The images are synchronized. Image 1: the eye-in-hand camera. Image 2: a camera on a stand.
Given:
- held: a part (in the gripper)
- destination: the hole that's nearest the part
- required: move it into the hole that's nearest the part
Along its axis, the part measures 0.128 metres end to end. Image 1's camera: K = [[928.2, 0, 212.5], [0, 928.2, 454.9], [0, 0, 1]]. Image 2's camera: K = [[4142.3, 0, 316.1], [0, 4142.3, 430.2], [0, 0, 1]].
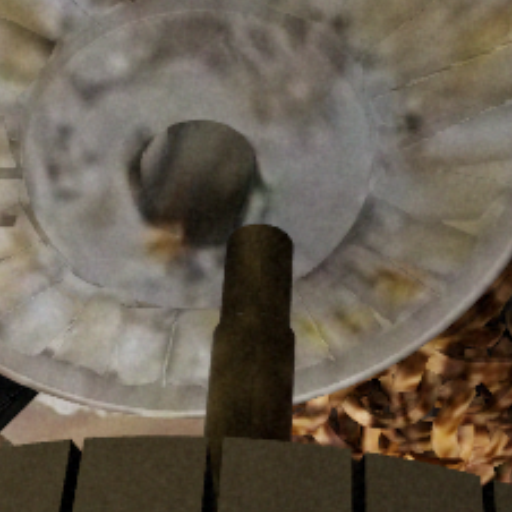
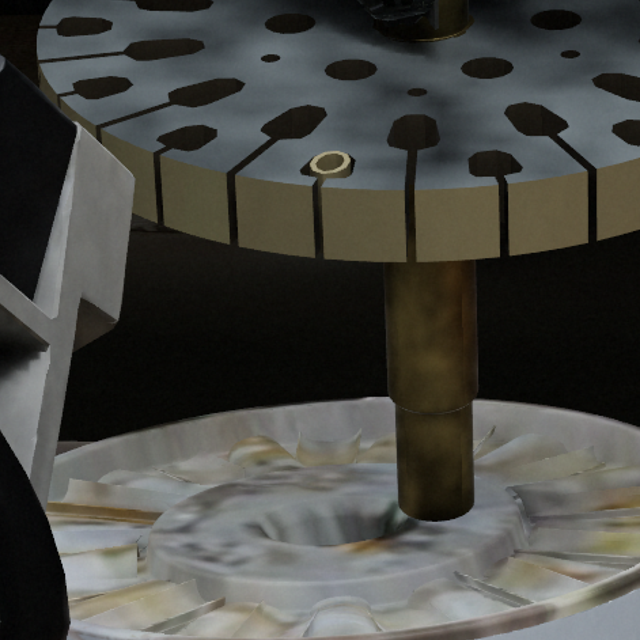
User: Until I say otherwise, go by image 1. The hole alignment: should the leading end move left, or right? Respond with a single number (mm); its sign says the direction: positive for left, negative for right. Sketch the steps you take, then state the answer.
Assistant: Leading end at [260, 245], hole at [199, 182]
Gap along the axis ≈ 2.2 mm
Pushed straight in, it lands at [259, 238]
Its miss has a component of 54.4 px right
Scale that way ≈ 5.24 px/mm
Offset = 54.4 / 5.24 = 10.4 mm
=> +10.4

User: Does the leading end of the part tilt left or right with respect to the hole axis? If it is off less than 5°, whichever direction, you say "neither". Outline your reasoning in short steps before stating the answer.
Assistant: Leading end at [260, 245]
50 mm back along its center line: [245, 473]
If it were straight, that would be at [284, 446]
The difference has a component of 40.8 px left
At about 6.01 px/mm, that's 40.8 / 6.01 = 6.8 mm
Its rear end leans asin(6.8 / 50) = 8° that way, so its leading end points right
=> Right

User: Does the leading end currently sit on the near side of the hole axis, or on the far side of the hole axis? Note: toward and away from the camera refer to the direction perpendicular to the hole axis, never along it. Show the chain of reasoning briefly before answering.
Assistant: Image 1: leading end at [260, 245], hole at [199, 182]
Image 2: leading end at [436, 503], hole at [333, 520]
Let g be the gap along the axis, d the offset away from image 1's camera, and s the offset to the right in image 1
s ≈ 10.4 mm
In image 1 it looks 12.7 mm out along the axis: 0.59 g + 0.81 d - 0.04 s = 12.7
In image 2 it looks 1.6 mm out along the axis: 0.95 g - 0.21 d + 0.24 s = 1.6
Solving: g = 2.3 mm, d = 14.5 mm
=> Far side

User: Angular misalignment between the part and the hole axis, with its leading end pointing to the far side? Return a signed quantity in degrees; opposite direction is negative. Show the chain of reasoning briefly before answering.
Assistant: Leading end at [260, 245]
50 mm back along its center line: [245, 473]
If it were straight, that would be at [284, 446]
The difference has a component of 28.1 px to the far side
At about 3.62 px/mm, that's 28.1 / 3.62 = 7.8 mm
Its rear end leans asin(7.8 / 50) = 9° that way, so its leading end points to the near side
=> -9

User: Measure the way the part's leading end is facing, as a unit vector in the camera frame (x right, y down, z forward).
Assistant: [0.07, -0.88, 0.47]

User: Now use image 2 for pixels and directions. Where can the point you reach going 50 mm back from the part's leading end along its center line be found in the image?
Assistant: [429, 243]

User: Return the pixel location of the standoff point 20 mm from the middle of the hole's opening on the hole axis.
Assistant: [325, 409]

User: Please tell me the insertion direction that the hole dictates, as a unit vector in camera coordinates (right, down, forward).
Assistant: [0.07, 0.95, 0.30]

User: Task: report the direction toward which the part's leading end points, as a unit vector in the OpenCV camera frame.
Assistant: [0.04, 0.87, 0.48]

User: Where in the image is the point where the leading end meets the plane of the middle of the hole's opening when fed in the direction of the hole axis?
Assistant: [437, 515]

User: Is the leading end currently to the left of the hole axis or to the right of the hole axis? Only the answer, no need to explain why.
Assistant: Right

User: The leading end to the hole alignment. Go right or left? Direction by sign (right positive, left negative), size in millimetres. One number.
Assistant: -17.9
